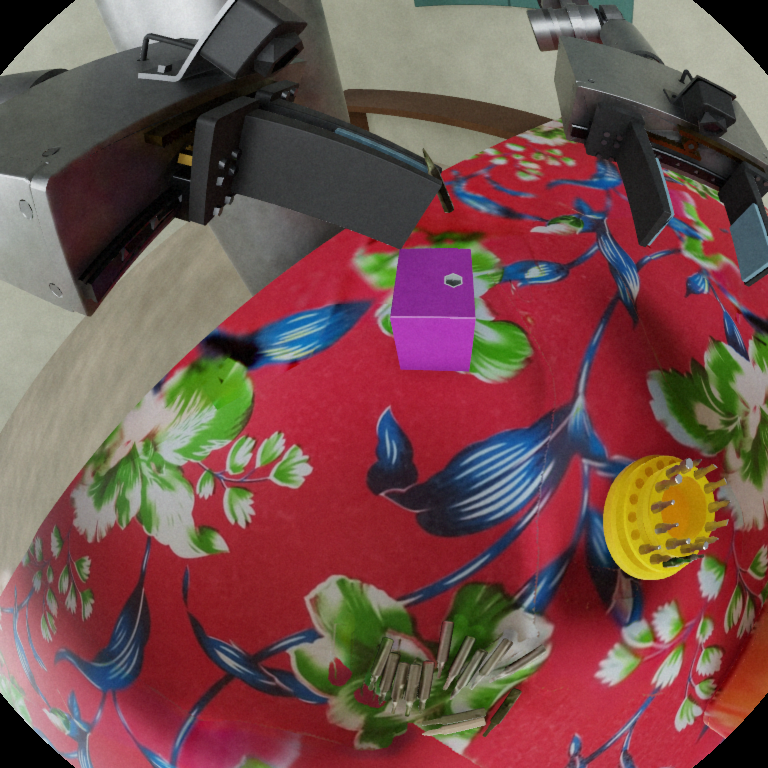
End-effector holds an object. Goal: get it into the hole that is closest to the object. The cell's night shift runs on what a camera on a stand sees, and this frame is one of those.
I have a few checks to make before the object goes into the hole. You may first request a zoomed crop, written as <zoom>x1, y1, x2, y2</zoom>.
<zoom>330, 120, 560, 350</zoom>
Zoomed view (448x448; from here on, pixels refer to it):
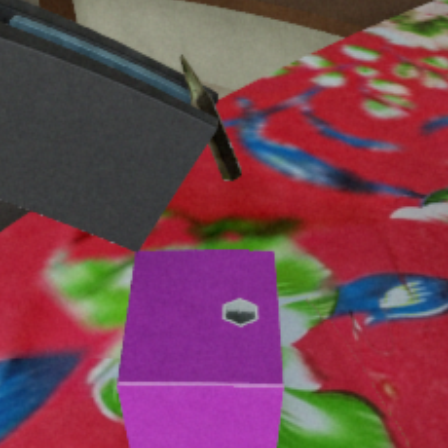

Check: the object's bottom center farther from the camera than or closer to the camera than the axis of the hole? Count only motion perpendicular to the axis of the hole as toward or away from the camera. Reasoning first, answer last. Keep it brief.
Bottom at [233, 176], hole at [240, 312]
Gap along the axis ≈ 31.5 mm
Pushed straight in, it lands at [234, 297]
Its miss has a component of 14.3 px farther from the camera
Scale that way ≈ 3.17 px/mm
Offset = 14.3 / 3.17 = 4.5 mm
So: Farther

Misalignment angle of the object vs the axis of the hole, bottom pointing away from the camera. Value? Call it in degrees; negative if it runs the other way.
-5

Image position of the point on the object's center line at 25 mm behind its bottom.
[181, 57]

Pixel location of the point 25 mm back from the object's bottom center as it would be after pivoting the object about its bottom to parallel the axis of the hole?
[228, 54]
